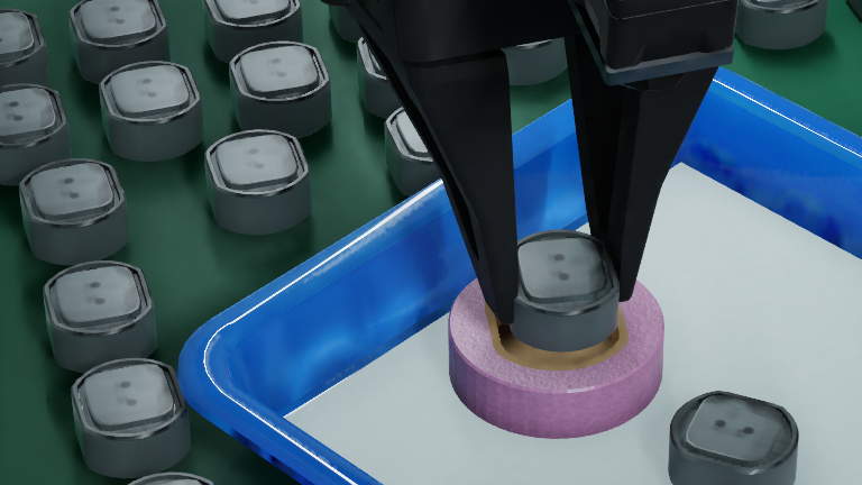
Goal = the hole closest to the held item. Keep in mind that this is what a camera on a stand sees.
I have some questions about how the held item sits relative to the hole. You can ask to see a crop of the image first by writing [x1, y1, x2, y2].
[490, 215, 760, 485]
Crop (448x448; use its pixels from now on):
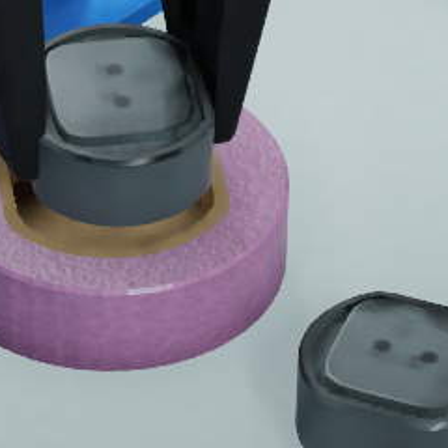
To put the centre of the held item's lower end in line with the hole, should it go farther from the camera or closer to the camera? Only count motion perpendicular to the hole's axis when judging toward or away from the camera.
Farther
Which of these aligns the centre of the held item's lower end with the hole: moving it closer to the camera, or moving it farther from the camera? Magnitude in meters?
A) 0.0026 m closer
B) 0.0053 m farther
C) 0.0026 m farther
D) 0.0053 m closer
C
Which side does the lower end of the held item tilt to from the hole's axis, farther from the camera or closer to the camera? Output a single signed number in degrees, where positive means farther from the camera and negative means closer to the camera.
5
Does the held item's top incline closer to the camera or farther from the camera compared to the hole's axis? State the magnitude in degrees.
5 deg closer
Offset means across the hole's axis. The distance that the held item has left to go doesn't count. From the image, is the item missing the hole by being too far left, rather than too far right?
No
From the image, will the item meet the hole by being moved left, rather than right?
Yes
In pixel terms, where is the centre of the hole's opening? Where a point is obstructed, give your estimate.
(109, 175)
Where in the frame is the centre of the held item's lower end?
(115, 160)
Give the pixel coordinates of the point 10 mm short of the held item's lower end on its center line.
(117, 106)
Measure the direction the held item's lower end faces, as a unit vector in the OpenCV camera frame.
[0.00, 0.74, 0.67]
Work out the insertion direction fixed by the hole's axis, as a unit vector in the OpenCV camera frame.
[0.02, 0.79, 0.61]
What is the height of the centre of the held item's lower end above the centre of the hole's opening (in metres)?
0.0047
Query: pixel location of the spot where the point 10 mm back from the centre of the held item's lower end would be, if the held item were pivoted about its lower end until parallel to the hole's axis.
(116, 102)
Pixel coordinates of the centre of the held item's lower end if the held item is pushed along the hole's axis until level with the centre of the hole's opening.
(115, 187)
